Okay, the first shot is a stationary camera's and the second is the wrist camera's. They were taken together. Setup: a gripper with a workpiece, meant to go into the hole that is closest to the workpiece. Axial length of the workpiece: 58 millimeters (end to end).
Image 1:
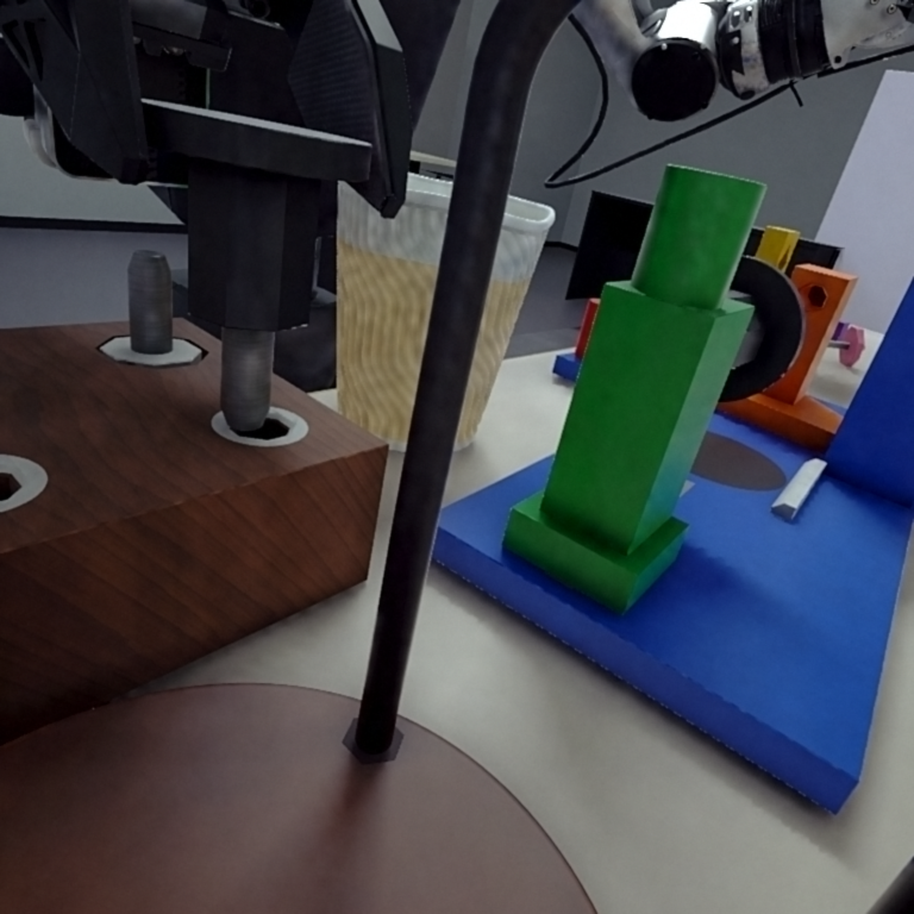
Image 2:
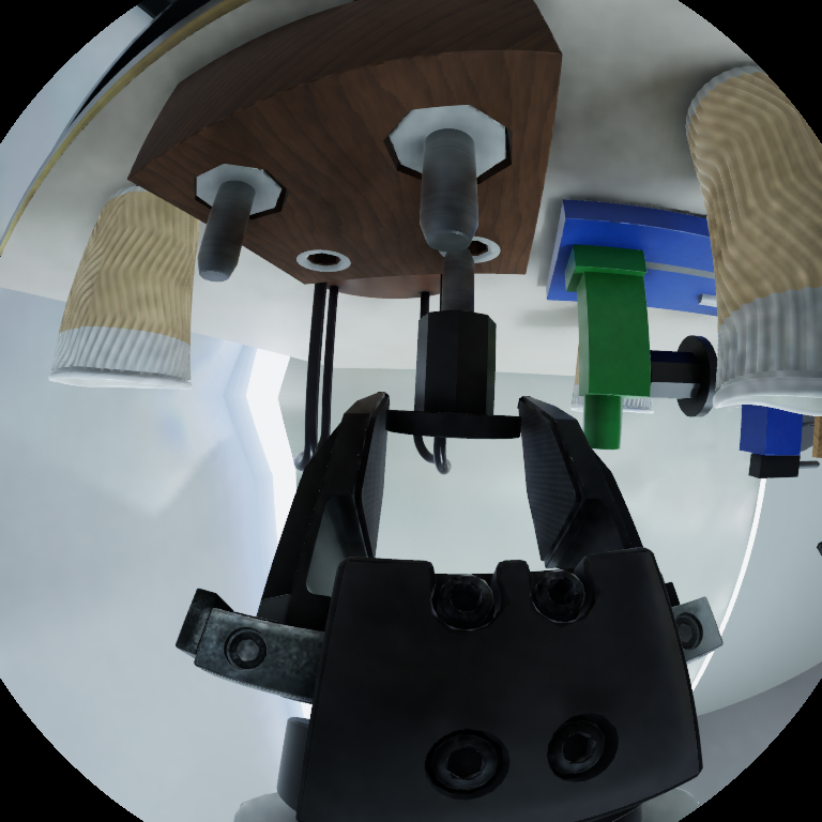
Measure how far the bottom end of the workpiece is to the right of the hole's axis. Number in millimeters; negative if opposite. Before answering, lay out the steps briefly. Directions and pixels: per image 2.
Leading end at [458, 250], hole at [469, 250]
Gap along the axis ≈ 0.5 mm
Pushed straight in, it lands at [458, 249]
Its miss has a component of 10.7 px to the left
Scale that way ≈ 3.1 px/mm
Offset = 10.7 / 3.1 = 3.5 mm
Final answer: -3.5
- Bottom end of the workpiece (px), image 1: [244, 424]
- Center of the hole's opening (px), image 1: [260, 424]
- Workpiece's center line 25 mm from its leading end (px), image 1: [249, 308]
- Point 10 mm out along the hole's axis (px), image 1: [263, 381]
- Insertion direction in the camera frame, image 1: [-0.19, 0.88, 0.44]
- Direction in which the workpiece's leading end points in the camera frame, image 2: [0.05, -1.00, 0.00]
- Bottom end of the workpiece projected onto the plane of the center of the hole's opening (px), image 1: [244, 426]
